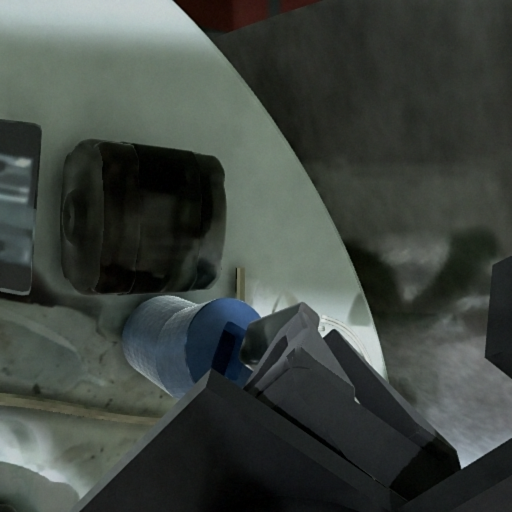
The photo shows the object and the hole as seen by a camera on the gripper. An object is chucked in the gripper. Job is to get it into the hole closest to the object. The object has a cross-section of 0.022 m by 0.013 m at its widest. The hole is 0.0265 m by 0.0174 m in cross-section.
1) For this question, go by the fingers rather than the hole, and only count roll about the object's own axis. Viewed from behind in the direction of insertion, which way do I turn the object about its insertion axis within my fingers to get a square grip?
Clockwise
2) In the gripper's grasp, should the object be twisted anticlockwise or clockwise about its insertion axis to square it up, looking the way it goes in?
Clockwise
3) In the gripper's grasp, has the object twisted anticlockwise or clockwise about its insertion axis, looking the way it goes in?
Anticlockwise
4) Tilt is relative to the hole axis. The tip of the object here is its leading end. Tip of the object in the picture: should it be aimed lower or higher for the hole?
higher
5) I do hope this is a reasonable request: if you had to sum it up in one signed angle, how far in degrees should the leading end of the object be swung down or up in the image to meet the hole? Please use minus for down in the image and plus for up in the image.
+7°
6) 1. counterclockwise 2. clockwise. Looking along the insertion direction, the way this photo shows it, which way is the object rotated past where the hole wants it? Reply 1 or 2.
2
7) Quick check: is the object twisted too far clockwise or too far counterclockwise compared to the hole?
clockwise
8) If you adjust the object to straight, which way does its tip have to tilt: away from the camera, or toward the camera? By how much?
Away from the camera, 7 degrees
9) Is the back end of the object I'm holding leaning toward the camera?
No.
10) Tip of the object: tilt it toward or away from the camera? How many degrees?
Away, 7°
